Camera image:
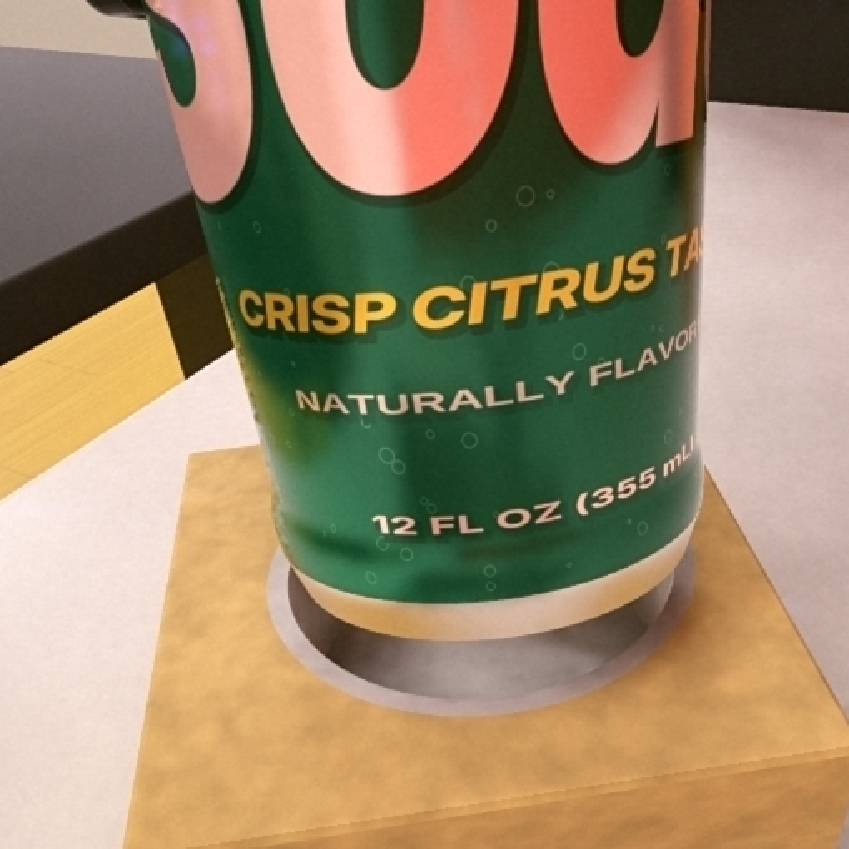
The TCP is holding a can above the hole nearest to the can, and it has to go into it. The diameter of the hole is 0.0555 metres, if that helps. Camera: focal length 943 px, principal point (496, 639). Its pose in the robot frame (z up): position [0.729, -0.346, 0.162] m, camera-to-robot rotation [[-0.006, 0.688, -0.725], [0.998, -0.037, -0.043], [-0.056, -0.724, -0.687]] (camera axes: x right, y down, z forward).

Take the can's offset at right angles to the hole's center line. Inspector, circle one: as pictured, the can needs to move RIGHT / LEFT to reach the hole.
Left

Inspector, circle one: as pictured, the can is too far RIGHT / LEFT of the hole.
Right

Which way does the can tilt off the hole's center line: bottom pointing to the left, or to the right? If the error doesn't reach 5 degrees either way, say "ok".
ok

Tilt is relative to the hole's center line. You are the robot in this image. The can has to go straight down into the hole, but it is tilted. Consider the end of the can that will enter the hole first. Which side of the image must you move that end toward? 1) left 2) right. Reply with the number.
1

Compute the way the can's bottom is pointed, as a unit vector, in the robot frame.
[0.20, 0.05, -0.98]

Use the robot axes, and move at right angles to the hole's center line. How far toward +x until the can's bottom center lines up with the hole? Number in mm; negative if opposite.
-7

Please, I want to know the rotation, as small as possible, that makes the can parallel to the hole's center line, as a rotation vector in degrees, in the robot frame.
[-3, 12, 0]

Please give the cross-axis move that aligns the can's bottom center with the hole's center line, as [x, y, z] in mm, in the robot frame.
[-7.0, -2.6, 0.0]

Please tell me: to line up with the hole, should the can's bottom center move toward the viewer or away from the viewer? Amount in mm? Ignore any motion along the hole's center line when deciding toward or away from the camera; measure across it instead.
Away, 7 mm

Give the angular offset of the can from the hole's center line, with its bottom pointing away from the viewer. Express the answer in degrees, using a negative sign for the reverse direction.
-11.9

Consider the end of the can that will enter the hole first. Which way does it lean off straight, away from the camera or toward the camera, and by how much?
Toward the camera, 11.9°

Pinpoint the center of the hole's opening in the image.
(479, 558)

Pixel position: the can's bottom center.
(493, 540)

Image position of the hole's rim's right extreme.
(670, 542)

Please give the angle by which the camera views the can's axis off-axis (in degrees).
64.4 degrees

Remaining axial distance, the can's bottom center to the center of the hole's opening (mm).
8 mm

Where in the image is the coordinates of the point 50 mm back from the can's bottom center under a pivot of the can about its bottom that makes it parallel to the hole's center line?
(463, 129)

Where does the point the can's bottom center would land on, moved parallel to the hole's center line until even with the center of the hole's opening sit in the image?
(497, 588)
